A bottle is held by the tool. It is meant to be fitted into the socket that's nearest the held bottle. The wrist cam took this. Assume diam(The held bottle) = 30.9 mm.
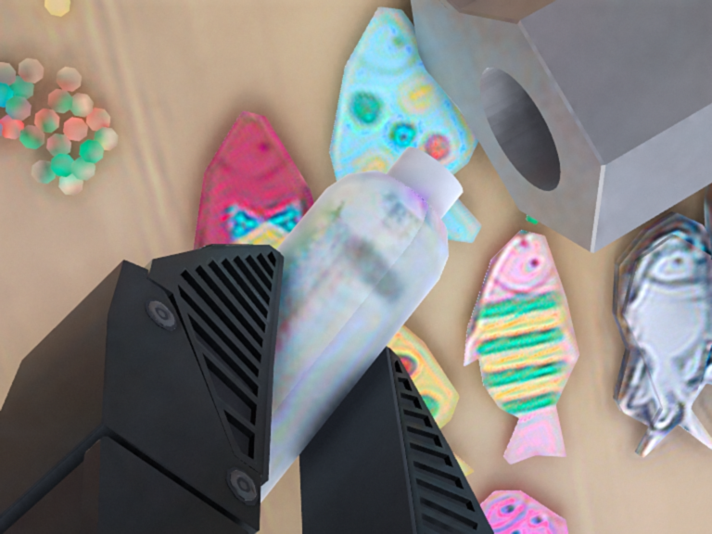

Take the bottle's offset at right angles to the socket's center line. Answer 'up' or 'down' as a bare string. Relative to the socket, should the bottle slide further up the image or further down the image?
down

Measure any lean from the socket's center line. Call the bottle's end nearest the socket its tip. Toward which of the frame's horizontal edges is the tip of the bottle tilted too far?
Toward the top edge

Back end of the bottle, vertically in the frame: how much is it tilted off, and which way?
20.9°, down

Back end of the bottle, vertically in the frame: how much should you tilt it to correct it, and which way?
20.9°, up

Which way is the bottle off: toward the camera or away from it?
Toward the camera, 9.2 mm.

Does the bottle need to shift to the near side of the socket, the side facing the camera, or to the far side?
far
